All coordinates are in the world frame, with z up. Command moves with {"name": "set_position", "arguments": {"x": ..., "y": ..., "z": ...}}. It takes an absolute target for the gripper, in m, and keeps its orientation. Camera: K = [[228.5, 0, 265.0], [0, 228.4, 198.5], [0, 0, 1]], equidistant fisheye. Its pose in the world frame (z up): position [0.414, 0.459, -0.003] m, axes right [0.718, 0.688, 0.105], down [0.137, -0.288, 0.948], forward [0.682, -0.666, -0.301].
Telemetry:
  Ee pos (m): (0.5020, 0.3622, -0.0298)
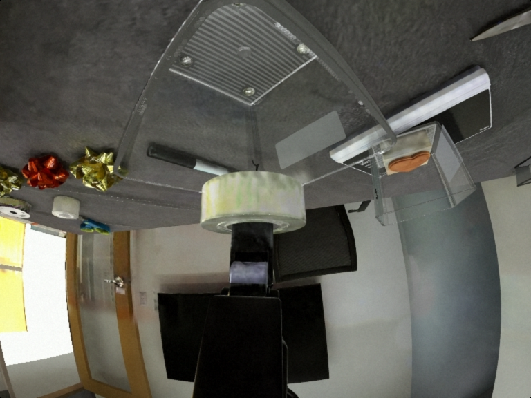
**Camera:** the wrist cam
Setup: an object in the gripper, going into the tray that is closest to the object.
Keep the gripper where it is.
{"name": "set_position", "arguments": {"x": 0.5020, "y": 0.3622, "z": -0.0298}}
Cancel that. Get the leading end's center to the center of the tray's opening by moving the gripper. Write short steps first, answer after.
Now at (0.5020, 0.3622, -0.0298)
Move by (-0.0192, 0.0233, -0.0055)
x: 0.5020 - 0.0192 = 0.4828
y: 0.3622 + 0.0233 = 0.3855
z: -0.0298 - 0.0055 = -0.0353
Answer: {"name": "set_position", "arguments": {"x": 0.4828, "y": 0.3855, "z": -0.0353}}
